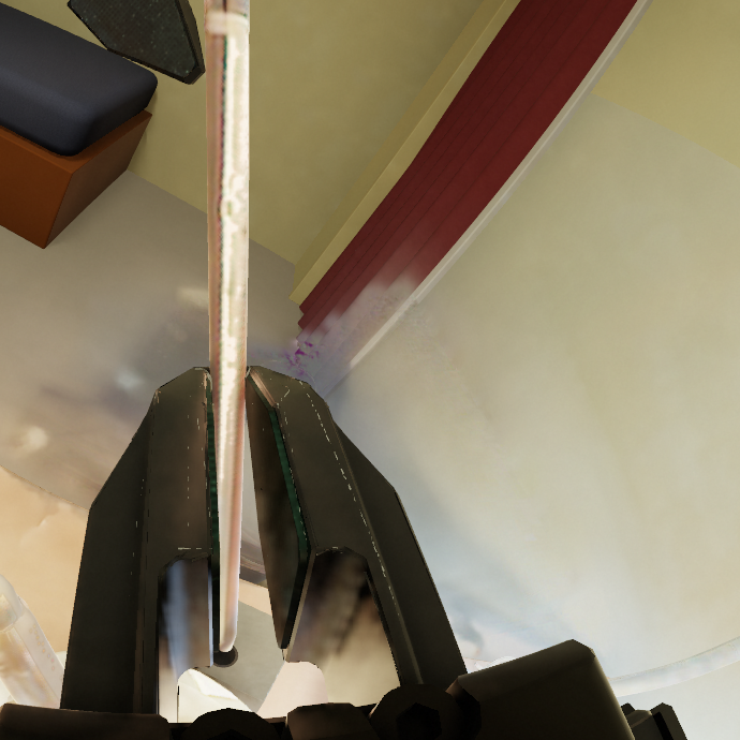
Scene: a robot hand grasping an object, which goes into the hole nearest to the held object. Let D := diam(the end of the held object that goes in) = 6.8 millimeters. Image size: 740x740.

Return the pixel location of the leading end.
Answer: [225, 645]

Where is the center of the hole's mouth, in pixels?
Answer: [222, 654]

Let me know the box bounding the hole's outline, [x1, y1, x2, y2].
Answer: [208, 643, 235, 665]

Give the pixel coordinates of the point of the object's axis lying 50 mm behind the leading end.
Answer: [226, 551]

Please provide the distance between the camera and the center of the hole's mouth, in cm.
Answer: 17.6 cm

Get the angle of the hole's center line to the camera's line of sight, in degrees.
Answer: 30°

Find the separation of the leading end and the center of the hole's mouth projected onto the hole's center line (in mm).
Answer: 2 mm

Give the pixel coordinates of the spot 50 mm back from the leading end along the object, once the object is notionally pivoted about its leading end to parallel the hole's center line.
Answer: [258, 552]

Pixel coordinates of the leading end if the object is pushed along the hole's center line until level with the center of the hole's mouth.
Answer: [223, 648]

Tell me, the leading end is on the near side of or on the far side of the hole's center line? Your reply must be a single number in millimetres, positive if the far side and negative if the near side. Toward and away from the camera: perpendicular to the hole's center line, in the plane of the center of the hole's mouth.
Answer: 2

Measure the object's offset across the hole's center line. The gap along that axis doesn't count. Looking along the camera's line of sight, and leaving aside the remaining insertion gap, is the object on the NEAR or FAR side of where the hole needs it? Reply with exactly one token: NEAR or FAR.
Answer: FAR
